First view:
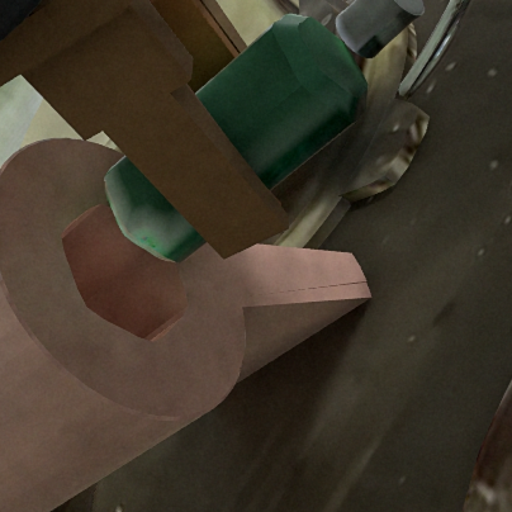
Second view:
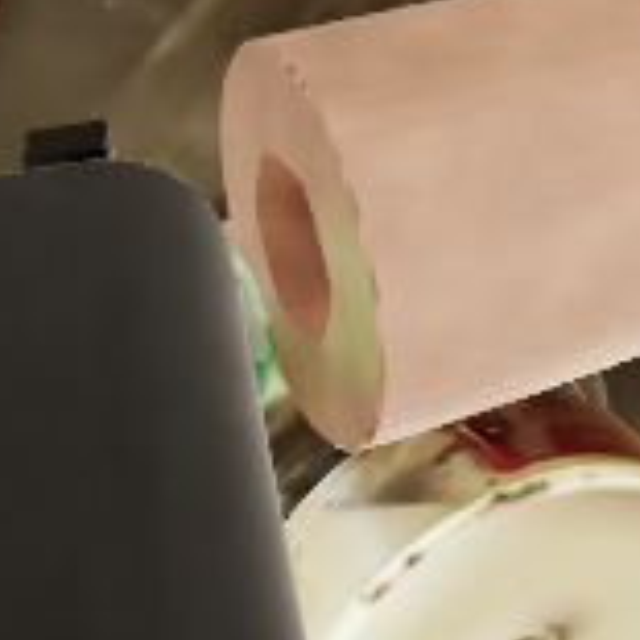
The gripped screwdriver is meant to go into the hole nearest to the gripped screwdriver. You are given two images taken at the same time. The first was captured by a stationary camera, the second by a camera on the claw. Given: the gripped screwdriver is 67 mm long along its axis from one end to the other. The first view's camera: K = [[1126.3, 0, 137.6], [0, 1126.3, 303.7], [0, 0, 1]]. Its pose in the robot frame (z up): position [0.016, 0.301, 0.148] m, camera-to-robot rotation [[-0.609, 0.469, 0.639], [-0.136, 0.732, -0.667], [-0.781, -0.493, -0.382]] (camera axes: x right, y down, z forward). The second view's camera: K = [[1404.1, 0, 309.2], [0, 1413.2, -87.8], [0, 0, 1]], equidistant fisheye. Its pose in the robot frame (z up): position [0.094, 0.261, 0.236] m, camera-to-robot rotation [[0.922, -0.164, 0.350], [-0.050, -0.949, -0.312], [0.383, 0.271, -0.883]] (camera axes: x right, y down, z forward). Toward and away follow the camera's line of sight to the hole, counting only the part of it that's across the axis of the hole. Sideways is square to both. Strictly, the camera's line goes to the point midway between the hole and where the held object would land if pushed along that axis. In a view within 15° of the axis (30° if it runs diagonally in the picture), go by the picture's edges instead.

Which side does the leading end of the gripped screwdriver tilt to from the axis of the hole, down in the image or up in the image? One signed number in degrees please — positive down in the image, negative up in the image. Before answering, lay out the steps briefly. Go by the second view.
Leading end at x=260, y=314
10 mm back along its center line: x=196, y=334
If it were straight, that would be at x=196, y=330
The difference has a component of 3.3 px down in the image
At about 6.82 px/mm, that's 3.3 / 6.82 = 0.5 mm
Its back end leans asin(0.5 / 10) = 3° that way, so its leading end points up in the image
Answer: -3
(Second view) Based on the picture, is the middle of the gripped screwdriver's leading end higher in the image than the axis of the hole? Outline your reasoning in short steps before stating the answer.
Leading end at x=260, y=314, hole at x=291, y=249
Gap along the axis ≈ 6.4 mm
Pushed straight in, it lands at x=300, y=303
Its miss has a component of 54.8 px down in the image
Scale that way ≈ 6.73 px/mm
Offset = 54.8 / 6.73 = 8.1 mm
Answer: no
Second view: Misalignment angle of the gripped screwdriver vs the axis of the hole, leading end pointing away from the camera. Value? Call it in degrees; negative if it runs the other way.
-4
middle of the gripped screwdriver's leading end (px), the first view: x=142, y=218
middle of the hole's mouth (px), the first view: x=126, y=271
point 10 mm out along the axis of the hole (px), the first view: x=158, y=245
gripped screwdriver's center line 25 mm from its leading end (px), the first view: x=231, y=143
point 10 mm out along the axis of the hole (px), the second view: x=227, y=265
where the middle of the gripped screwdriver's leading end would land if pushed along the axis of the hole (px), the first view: x=123, y=235
